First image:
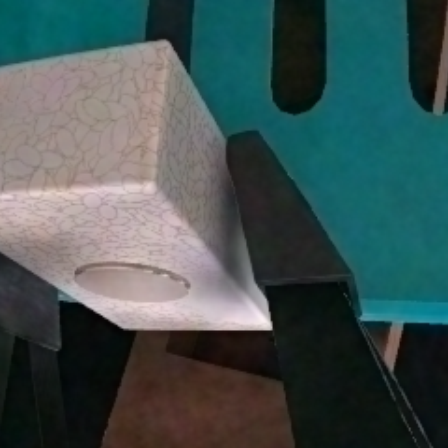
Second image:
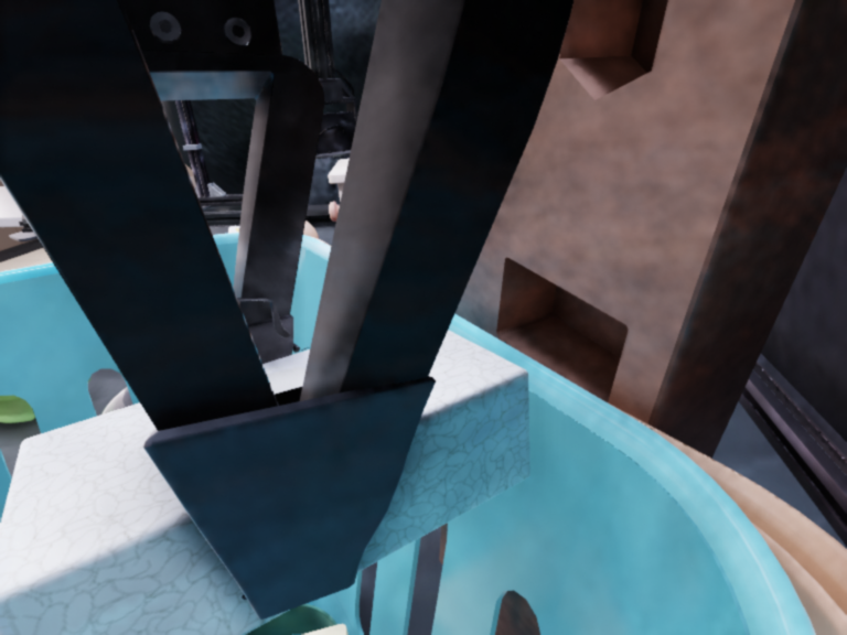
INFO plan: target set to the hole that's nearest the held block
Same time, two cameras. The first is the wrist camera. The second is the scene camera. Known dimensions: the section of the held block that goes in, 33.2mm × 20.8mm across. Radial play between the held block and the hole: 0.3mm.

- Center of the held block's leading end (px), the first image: (200, 283)
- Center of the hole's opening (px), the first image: (240, 325)
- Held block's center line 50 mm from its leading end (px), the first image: (99, 181)
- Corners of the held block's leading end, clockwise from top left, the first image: (133, 239), (279, 234), (274, 331), (122, 330)
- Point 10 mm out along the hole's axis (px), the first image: (229, 314)
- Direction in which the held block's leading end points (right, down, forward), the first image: [0.33, 0.33, 0.88]
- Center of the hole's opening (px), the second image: (551, 331)
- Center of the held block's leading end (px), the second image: (470, 387)
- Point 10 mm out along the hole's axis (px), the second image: (515, 345)
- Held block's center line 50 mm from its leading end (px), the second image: (188, 504)
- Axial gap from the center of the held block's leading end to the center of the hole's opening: 23.8 mm
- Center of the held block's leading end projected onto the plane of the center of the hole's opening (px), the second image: (561, 349)
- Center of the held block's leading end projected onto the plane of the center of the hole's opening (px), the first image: (229, 312)
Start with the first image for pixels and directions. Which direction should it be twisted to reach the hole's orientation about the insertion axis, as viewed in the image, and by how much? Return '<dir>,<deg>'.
clockwise,12
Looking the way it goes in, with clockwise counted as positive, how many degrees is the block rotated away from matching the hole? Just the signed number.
-12
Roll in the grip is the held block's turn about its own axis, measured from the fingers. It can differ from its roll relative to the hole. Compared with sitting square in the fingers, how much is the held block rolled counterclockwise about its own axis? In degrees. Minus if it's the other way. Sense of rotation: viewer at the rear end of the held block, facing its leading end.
-9
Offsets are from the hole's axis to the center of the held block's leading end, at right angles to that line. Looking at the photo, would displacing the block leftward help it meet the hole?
No
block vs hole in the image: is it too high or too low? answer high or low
high
